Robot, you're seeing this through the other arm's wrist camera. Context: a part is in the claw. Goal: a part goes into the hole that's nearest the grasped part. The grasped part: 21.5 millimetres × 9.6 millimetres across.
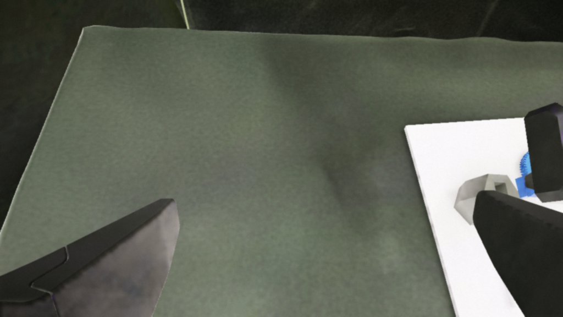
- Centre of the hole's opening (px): [502, 195]
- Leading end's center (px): [520, 188]
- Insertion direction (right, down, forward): [-0.33, 0.30, 0.90]
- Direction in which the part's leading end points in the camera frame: [-0.33, 0.35, 0.87]
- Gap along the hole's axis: 19.1 mm
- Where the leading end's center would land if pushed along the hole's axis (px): [502, 193]

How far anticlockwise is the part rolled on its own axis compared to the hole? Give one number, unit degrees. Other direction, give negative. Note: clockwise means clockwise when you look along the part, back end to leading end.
-2

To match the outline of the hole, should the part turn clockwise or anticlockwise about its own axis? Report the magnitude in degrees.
Anticlockwise, 2°

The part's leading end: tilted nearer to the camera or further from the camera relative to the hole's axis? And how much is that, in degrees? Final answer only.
Nearer, 1°
